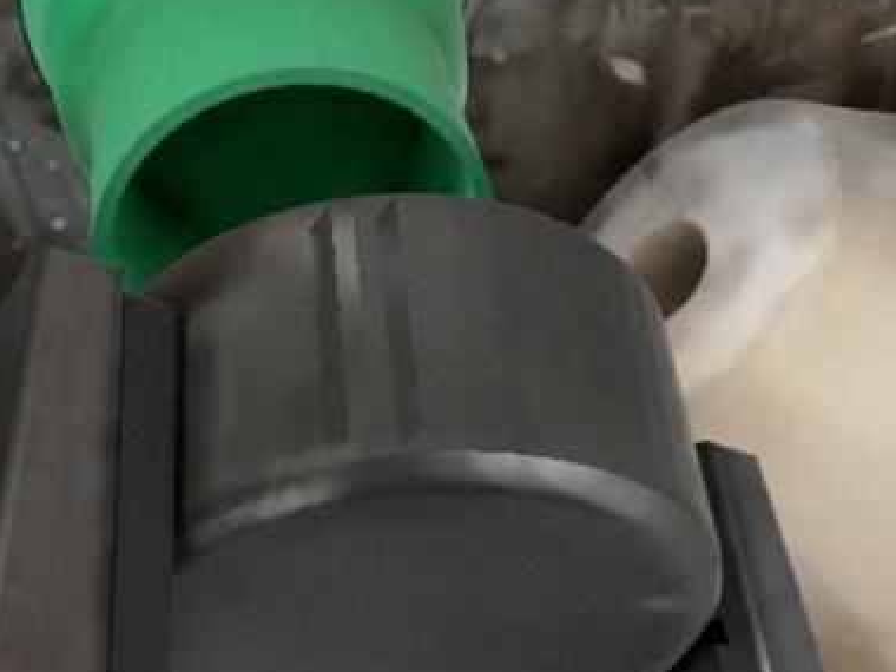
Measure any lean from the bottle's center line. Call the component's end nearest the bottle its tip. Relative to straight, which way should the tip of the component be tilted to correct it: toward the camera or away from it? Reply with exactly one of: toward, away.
away
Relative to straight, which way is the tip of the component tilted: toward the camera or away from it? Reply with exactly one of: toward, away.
toward
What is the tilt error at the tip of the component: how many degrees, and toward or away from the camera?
11° toward the camera
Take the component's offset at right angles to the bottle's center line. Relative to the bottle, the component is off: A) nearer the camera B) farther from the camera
B
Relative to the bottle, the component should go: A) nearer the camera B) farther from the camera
A
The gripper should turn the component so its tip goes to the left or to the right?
So the tip goes to the left.
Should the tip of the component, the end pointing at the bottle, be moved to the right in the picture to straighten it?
No
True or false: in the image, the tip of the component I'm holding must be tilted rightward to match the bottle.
False
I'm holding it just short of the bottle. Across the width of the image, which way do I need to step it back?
To the left.
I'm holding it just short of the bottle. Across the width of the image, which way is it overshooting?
To the right.
